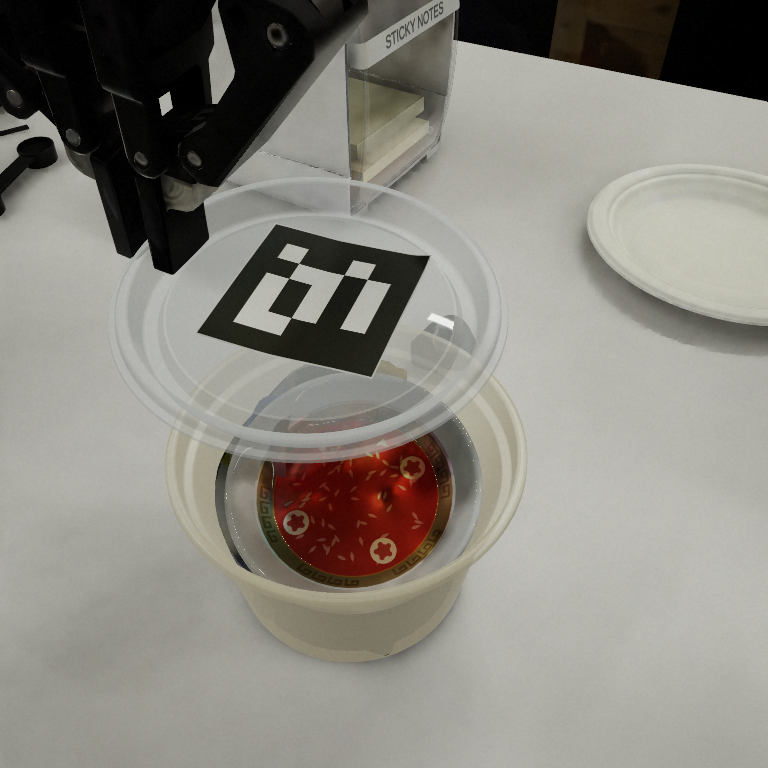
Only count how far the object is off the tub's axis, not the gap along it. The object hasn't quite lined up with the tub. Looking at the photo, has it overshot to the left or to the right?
It has overshot to the left.
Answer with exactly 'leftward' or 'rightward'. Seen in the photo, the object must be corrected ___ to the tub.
rightward
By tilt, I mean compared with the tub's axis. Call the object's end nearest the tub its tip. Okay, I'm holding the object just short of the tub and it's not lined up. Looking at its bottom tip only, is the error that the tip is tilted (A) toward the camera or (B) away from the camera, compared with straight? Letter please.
B
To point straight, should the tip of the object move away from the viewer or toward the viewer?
toward
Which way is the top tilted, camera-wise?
Toward the camera.
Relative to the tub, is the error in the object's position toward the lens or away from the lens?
Away from the lens
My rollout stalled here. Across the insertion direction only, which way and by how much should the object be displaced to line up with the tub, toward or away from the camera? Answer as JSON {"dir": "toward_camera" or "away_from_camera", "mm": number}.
{"dir": "toward_camera", "mm": 26}
